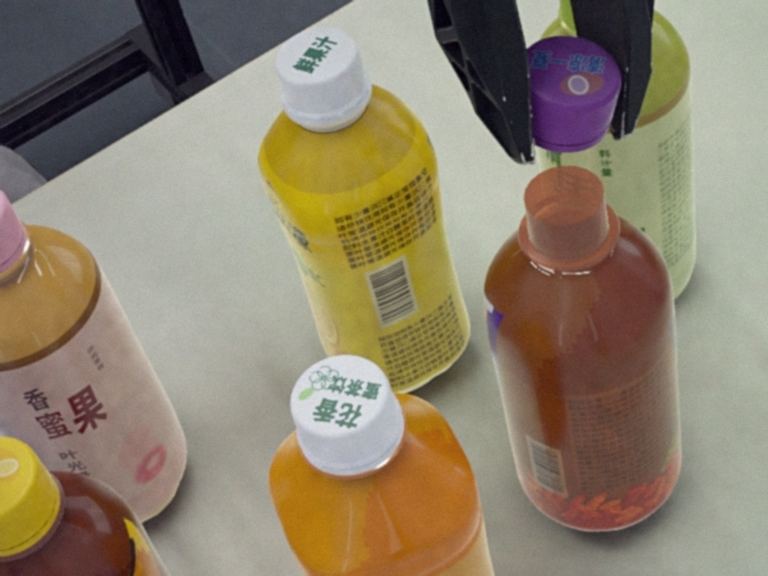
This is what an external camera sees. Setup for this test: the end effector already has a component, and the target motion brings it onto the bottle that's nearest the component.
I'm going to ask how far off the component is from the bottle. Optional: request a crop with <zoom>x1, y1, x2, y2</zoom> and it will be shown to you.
<zoom>450, 30, 690, 270</zoom>
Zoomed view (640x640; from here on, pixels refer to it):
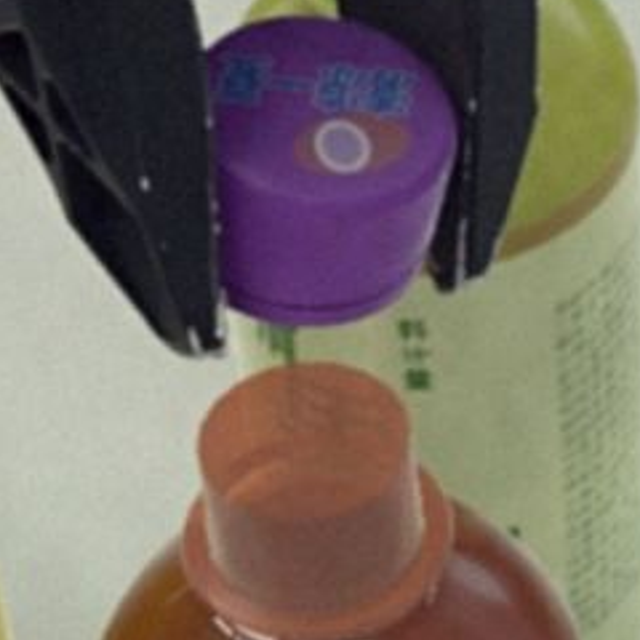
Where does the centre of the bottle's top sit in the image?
[303, 438]
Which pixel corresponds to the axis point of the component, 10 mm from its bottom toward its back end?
[306, 162]
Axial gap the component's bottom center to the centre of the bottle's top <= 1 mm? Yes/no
No
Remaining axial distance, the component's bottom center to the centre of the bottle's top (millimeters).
29.6 mm
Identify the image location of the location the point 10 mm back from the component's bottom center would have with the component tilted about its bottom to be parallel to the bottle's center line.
[280, 159]
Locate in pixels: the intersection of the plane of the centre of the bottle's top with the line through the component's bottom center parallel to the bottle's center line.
[311, 417]
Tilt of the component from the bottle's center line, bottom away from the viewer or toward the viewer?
Away
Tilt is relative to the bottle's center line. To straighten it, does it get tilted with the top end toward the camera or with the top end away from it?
Top away
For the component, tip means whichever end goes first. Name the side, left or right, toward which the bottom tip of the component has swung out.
left
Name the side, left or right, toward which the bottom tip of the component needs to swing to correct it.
right
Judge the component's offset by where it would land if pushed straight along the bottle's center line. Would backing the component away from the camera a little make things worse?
Yes
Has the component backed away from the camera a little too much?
Yes
